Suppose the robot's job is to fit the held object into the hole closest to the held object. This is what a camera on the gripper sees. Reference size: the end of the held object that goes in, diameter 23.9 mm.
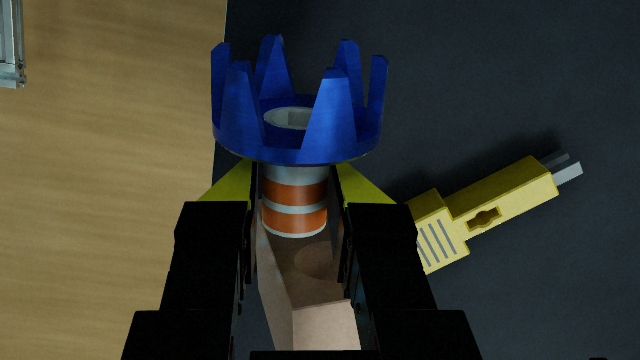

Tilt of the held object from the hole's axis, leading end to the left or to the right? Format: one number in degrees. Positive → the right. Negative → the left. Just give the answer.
-3

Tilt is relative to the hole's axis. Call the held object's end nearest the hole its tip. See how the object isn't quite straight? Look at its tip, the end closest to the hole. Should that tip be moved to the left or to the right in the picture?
Right

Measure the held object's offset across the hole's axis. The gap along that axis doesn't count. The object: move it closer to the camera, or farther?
Closer

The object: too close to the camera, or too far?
Too far

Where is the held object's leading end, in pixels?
[294, 221]

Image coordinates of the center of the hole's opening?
[330, 259]

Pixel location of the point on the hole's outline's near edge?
[332, 280]

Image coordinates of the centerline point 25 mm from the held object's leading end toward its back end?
[296, 160]

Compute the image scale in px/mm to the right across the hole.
2.6

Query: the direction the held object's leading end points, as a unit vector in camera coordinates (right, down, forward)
[-0.05, 0.90, 0.43]

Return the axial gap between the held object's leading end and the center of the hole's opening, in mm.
16

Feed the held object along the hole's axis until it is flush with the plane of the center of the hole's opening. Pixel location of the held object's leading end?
[295, 257]

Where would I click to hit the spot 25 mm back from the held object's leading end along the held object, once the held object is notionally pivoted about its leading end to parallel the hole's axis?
[292, 159]

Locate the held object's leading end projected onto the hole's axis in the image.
[330, 223]
